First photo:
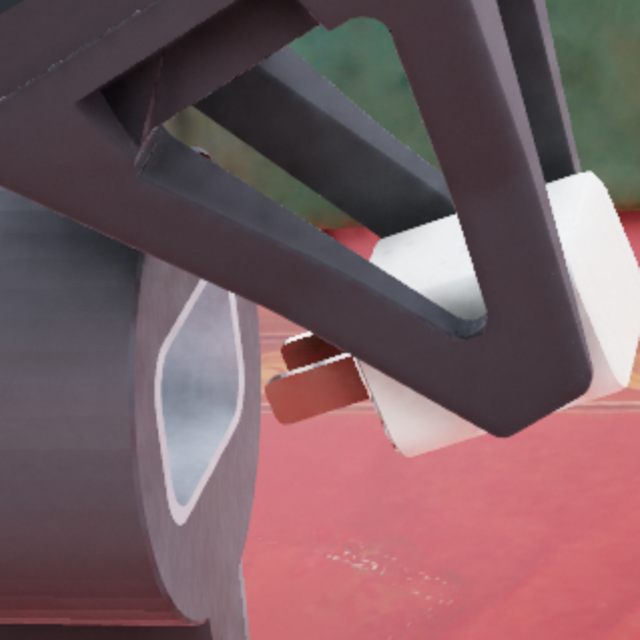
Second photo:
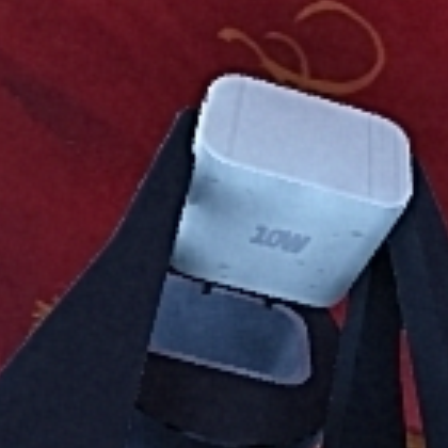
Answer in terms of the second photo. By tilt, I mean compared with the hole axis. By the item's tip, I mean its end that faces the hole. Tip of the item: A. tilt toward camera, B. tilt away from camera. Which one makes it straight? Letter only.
A
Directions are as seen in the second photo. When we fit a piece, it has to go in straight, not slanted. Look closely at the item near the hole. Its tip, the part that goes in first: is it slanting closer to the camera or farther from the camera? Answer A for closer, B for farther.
B
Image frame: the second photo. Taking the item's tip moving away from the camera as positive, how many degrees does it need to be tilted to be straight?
-17.3°
